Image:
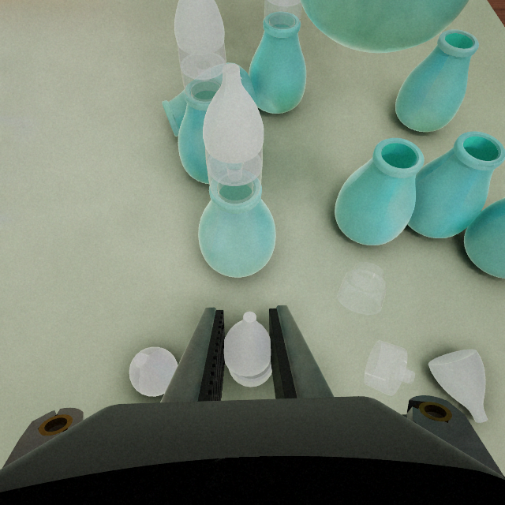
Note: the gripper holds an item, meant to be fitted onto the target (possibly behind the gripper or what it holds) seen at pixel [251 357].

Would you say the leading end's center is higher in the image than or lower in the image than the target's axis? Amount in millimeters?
Higher, 0.5 mm
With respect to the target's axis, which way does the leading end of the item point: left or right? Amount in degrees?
Left, 1.9°
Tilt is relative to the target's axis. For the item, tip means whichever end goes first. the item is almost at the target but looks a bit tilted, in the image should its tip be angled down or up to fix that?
its tip should be angled up.
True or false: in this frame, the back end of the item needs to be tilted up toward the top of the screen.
False
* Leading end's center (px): (247, 353)
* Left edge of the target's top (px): (227, 357)
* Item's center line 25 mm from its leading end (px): (249, 318)
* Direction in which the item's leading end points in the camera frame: [-0.05, 0.70, 0.71]
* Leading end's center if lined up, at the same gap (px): (251, 354)
